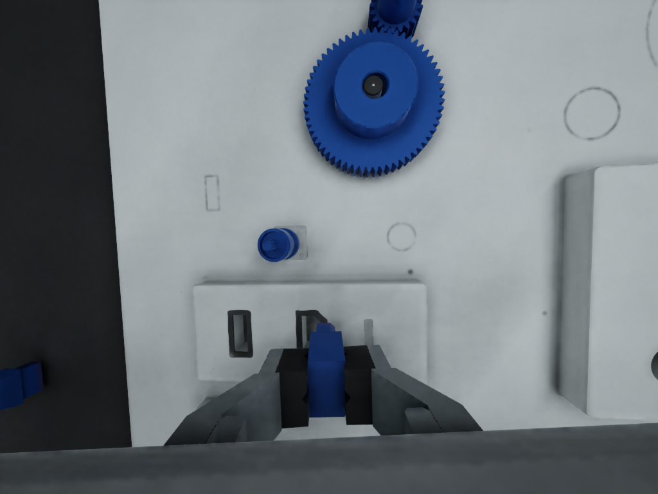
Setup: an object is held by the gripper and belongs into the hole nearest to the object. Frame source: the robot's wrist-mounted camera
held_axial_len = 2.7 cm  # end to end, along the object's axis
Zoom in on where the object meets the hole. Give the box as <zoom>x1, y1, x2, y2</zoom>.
<zoom>250, 260, 390, 400</zoom>
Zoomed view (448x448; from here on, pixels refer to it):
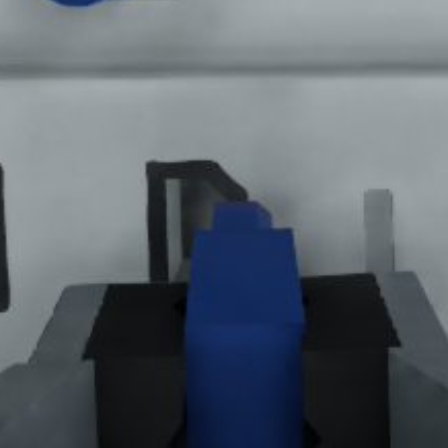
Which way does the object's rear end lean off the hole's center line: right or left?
right
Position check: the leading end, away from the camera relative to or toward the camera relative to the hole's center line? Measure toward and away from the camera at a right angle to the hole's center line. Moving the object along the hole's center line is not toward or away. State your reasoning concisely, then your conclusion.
Leading end at [243, 255], hole at [197, 237]
Gap along the axis ≈ 9.0 mm
Pushed straight in, it lands at [249, 227]
Its miss has a component of 25.8 px toward the camera
Scale that way ≈ 6.31 px/mm
Offset = 25.8 / 6.31 = 4.1 mm
So: toward
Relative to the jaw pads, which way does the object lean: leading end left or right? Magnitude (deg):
0 degrees
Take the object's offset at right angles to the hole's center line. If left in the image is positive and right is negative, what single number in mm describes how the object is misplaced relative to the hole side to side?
-7.1 mm
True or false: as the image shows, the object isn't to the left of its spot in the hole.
True
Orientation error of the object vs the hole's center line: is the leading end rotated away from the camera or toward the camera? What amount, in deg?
toward, 6 degrees
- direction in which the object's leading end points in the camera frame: [-0.02, -0.19, 0.98]
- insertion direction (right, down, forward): [0.09, -0.05, 0.99]
